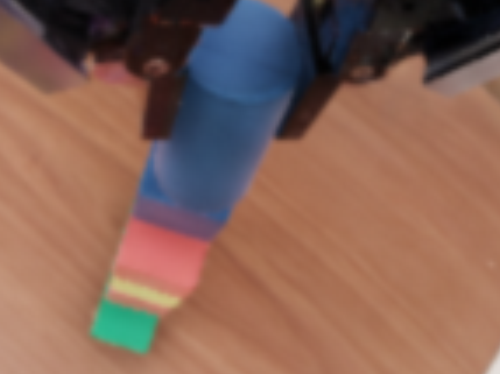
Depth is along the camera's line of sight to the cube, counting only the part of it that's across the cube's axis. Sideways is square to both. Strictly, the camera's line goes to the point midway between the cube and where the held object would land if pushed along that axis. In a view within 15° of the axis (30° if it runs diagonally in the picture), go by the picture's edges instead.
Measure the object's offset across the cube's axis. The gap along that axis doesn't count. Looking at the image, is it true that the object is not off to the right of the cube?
No
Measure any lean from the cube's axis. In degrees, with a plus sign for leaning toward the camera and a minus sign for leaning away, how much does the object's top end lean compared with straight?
-6.1°
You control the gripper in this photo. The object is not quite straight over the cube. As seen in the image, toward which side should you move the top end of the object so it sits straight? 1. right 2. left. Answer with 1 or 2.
1
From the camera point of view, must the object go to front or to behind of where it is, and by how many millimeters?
To behind, 3.1 mm
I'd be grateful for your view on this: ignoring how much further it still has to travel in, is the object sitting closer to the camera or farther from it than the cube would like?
closer
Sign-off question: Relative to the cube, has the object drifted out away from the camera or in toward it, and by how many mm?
In toward the camera, 3.1 mm
